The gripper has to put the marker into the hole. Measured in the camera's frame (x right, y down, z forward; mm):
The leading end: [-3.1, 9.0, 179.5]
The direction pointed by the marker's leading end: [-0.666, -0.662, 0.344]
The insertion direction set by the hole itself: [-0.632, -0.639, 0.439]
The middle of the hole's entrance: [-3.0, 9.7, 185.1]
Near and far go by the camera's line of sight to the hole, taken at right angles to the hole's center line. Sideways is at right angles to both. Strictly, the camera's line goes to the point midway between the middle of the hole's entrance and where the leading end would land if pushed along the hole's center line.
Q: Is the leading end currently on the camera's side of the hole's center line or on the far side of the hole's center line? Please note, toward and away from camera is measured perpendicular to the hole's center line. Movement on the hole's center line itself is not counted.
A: Camera's side
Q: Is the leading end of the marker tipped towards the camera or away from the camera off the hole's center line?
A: Towards
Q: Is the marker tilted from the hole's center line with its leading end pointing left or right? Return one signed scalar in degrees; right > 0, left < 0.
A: -1
